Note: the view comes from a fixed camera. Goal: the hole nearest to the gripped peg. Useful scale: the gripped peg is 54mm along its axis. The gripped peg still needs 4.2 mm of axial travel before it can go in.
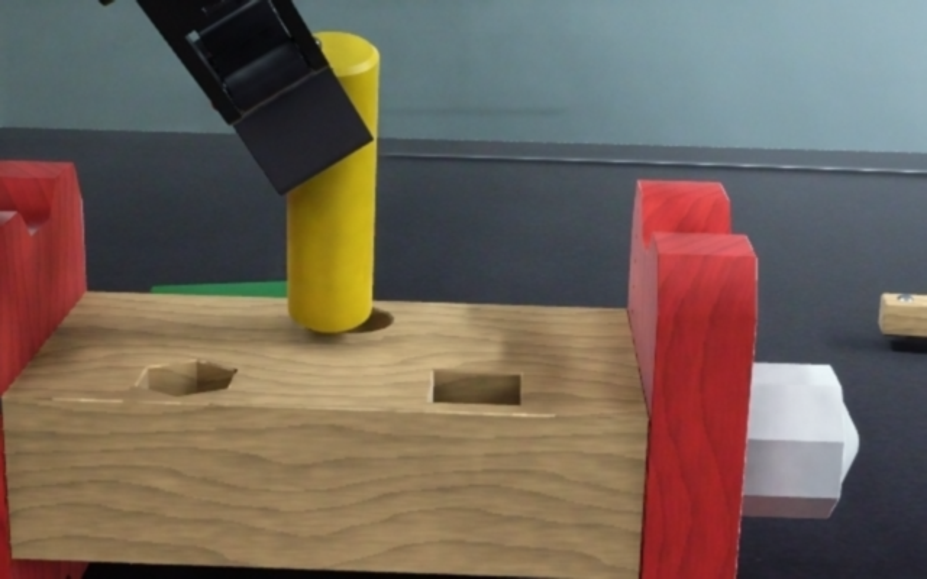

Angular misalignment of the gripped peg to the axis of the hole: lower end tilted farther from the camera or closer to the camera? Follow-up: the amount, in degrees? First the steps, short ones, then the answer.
If it were straight, the gripped peg would be seen about 72° from end-on
It's seen about 55° from end-on
Its top leans 72 - 55 = 17° closer to the camera, so its lower end points farther from the camera
So: 17° farther

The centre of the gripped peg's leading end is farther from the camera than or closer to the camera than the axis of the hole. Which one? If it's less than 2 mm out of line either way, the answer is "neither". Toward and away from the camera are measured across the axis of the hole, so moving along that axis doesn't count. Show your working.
Lower end at (329, 311), hole at (349, 319)
Gap along the axis ≈ 4.2 mm
Pushed straight in, it lands at (329, 332)
Its miss has a component of 13.3 px closer to the camera
Scale that way ≈ 1.71 px/mm
Offset = 13.3 / 1.71 = 7.8 mm
So: Closer

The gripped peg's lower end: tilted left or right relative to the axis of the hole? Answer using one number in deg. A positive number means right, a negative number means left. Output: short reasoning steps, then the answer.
Lower end at (329, 311)
50 mm back along its center line: (332, 71)
If it were straight, that would be at (329, 44)
The difference has a component of 3.5 px right
At about 5.78 px/mm, that's 3.5 / 5.78 = 0.6 mm
Its top leans asin(0.6 / 50) = 1° that way, so its lower end points left
So: -1
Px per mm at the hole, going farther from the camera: 1.7
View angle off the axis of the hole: 71°
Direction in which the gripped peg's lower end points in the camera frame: [-0.06, 0.82, 0.56]
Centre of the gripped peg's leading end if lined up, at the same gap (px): (349, 298)
